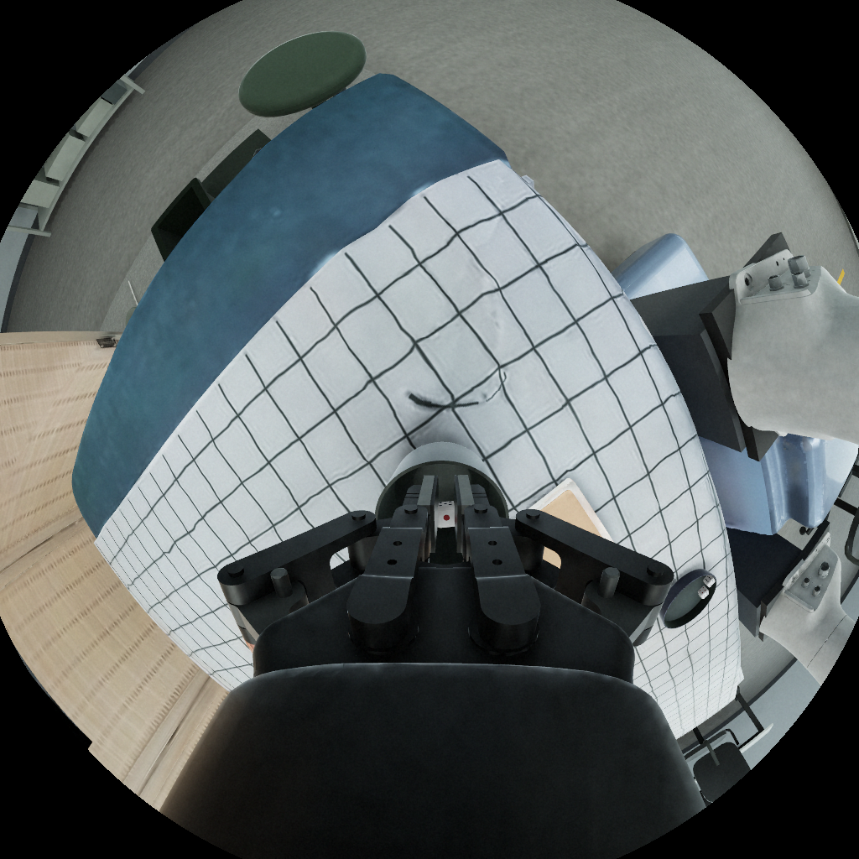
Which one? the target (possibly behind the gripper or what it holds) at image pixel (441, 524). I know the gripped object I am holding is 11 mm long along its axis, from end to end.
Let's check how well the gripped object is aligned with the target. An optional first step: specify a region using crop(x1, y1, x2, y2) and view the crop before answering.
crop(320, 370, 560, 610)
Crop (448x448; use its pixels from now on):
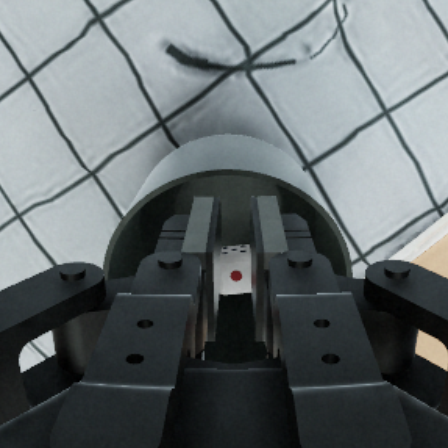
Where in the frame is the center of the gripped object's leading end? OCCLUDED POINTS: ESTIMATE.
(236, 263)
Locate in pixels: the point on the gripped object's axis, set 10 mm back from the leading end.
(236, 274)
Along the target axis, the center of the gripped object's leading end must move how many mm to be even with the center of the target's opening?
6.4 mm
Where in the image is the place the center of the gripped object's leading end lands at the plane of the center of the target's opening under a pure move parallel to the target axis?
(236, 253)
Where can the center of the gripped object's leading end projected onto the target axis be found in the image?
(227, 299)
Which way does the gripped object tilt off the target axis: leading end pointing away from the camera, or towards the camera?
away
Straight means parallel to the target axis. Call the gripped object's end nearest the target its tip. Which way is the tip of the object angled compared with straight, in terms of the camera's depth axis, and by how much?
Away from the camera, 9°
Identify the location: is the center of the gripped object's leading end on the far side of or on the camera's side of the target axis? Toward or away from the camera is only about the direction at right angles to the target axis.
camera's side
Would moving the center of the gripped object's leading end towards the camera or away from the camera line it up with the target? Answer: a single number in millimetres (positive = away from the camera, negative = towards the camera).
12.0
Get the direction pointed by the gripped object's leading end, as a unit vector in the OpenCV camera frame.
[0.06, -0.05, 1.00]
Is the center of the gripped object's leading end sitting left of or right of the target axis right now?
right
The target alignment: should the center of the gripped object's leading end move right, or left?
left
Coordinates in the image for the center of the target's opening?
(227, 289)
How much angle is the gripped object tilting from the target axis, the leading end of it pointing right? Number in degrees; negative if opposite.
1
